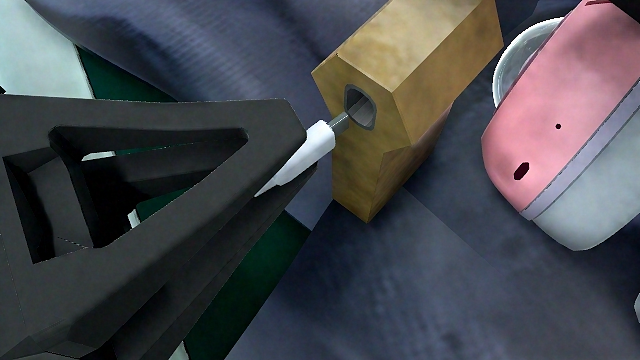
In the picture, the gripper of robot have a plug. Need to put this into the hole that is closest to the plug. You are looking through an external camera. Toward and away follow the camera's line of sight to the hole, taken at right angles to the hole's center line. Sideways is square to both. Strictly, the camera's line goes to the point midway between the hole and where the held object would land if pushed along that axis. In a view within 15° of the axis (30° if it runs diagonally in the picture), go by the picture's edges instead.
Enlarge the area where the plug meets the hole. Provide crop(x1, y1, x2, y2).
crop(260, 80, 390, 210)
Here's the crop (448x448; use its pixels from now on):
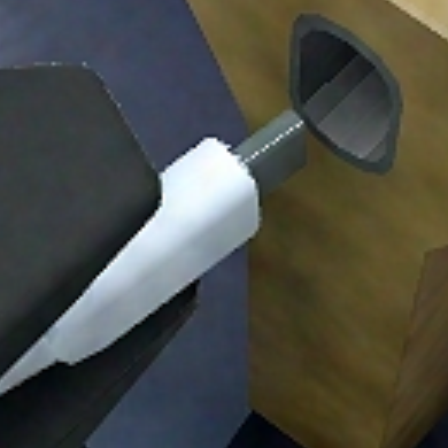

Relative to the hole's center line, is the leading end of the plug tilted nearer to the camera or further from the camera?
nearer

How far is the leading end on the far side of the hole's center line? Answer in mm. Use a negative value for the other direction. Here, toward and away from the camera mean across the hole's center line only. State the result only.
6

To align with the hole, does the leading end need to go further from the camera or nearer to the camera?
nearer

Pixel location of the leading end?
[297, 138]

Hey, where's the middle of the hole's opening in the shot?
[343, 97]

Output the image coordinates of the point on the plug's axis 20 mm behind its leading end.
[110, 278]

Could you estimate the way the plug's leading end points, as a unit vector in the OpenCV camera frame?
[0.78, -0.60, 0.19]

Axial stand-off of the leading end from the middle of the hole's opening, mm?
3 mm

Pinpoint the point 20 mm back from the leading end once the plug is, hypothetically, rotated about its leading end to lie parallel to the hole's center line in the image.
[138, 297]

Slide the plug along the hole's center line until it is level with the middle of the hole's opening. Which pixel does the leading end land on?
[318, 116]

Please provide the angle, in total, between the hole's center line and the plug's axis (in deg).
11°
